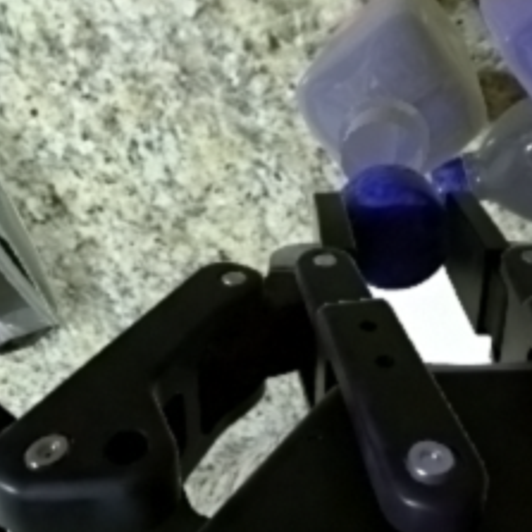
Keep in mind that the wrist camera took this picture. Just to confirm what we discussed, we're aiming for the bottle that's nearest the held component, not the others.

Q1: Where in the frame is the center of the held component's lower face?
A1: (386, 213)
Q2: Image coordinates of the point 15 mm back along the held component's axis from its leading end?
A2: (394, 238)
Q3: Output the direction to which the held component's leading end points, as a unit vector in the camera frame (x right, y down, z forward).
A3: [-0.03, -0.39, 0.92]
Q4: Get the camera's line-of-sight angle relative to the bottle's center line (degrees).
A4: 23°
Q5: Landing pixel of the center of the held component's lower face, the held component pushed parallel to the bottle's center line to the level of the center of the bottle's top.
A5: (390, 175)
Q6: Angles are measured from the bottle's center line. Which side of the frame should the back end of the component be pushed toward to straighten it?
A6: Left
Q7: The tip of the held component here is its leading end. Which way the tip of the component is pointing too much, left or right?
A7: It points too much to the left.
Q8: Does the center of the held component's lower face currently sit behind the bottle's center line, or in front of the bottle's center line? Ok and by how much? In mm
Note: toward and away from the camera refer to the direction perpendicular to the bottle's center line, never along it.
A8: Behind, 5.2 mm
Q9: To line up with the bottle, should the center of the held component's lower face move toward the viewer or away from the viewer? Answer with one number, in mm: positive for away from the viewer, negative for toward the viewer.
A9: -5.2
